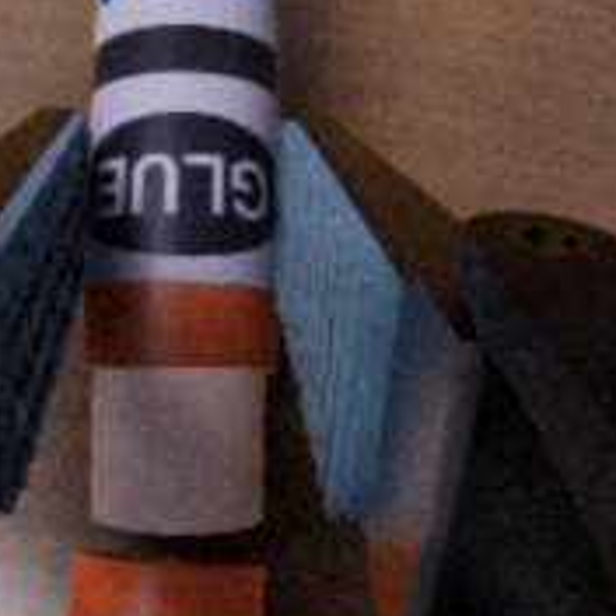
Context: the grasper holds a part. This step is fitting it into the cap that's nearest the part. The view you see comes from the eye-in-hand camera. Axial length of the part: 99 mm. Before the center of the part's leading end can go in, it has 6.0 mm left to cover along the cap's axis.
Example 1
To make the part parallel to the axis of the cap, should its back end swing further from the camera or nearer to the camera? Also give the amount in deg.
Further, 11.4°
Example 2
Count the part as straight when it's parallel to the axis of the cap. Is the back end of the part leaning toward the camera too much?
Yes
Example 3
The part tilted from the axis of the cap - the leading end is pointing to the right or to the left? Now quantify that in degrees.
Right, 4.1°
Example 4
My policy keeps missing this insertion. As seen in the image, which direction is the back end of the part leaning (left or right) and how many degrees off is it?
Left, 4.1 degrees
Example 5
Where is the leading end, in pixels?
(176, 517)
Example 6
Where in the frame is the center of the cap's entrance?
(169, 560)
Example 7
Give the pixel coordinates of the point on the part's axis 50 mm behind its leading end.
(183, 151)
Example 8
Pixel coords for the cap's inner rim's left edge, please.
(83, 551)
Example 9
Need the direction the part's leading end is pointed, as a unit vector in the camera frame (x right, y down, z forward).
[-0.02, 0.99, -0.13]
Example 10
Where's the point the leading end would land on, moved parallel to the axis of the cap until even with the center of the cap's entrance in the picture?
(172, 561)
